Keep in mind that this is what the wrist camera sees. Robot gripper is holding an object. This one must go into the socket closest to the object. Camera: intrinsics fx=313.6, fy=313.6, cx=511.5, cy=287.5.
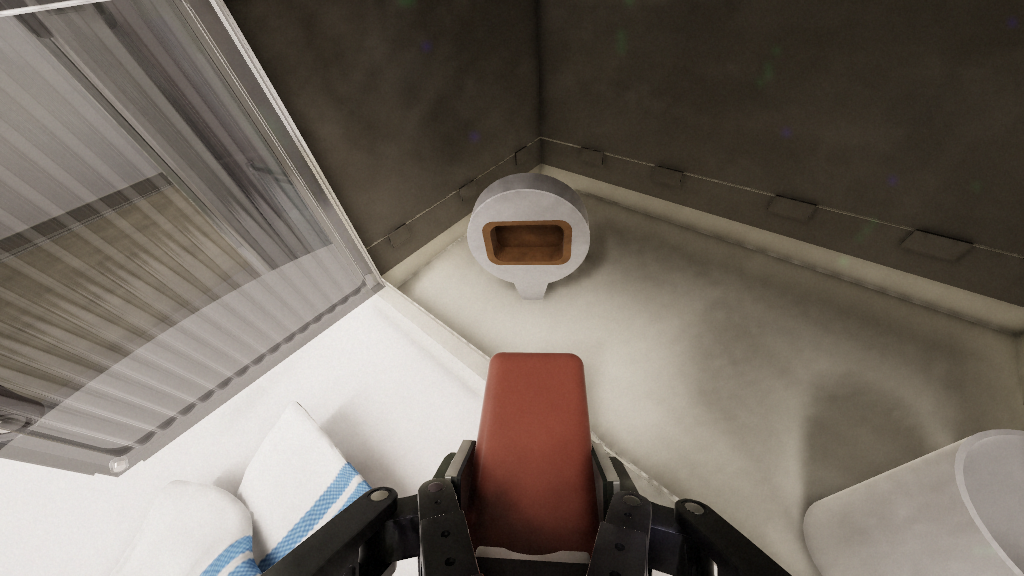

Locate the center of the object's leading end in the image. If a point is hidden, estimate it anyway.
(536, 364)
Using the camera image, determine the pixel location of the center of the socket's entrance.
(527, 244)
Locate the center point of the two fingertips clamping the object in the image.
(532, 454)
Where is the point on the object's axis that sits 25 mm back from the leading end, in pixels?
(535, 402)
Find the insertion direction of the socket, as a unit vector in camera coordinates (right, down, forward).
[0.10, -0.74, 0.66]
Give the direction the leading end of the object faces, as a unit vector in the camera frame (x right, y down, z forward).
[0.08, -0.68, 0.73]
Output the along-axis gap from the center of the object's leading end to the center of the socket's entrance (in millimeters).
99.9
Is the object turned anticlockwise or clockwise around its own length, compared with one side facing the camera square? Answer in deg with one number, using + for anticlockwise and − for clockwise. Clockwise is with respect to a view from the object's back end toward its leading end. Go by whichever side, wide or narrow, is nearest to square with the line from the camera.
2.8
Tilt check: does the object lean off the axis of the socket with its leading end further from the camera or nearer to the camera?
further
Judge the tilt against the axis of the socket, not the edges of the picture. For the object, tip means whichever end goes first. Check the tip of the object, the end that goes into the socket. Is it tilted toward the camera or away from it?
Away from it
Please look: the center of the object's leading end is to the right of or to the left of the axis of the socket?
right
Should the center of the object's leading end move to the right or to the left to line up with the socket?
left
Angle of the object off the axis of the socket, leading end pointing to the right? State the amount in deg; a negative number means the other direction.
-1.3
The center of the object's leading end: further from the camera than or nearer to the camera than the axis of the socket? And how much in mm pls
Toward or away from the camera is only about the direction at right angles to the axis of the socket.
9.9 mm further
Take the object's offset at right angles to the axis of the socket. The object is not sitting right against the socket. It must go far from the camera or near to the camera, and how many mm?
Near to the camera, by 9.9 mm.
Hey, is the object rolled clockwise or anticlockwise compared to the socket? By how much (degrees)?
0.6° clockwise
